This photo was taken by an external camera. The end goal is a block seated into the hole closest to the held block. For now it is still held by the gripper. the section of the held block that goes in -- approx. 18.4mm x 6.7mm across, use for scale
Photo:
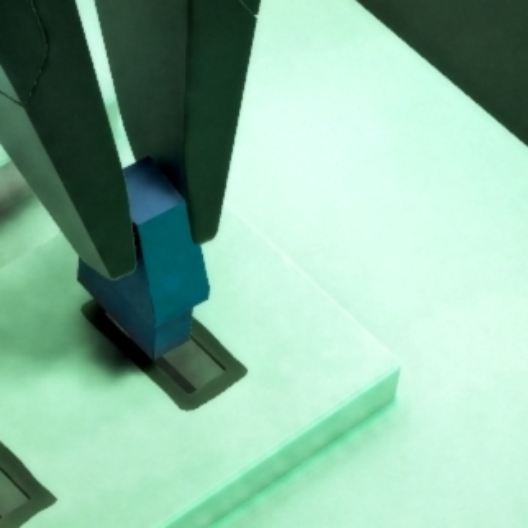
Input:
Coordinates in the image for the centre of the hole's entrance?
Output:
(164, 340)
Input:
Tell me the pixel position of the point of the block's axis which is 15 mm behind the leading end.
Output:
(138, 241)
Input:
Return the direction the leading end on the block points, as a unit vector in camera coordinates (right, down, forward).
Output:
[-0.11, 0.64, 0.76]
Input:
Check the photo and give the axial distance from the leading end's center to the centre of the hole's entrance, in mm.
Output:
3.1
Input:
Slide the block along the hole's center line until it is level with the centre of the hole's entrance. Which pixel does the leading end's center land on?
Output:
(132, 323)
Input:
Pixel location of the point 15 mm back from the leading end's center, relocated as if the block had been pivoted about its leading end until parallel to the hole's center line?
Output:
(137, 243)
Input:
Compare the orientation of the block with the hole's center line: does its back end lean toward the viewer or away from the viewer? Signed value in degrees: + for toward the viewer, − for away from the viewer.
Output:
-1
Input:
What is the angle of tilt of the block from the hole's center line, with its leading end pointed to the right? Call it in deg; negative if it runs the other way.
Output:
0
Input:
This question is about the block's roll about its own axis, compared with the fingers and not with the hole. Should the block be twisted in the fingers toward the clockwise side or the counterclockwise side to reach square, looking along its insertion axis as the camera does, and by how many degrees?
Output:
the clockwise side, 6 degrees
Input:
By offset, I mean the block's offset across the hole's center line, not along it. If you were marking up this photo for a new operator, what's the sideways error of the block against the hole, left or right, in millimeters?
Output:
Left, 4.8 mm
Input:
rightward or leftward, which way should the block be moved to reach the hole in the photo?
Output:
rightward
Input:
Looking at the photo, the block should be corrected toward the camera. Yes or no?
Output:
Yes
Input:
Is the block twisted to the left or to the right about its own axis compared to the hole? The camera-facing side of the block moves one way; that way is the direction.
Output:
left
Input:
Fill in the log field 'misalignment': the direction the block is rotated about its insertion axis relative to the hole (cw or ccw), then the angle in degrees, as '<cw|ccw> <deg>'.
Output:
cw 3
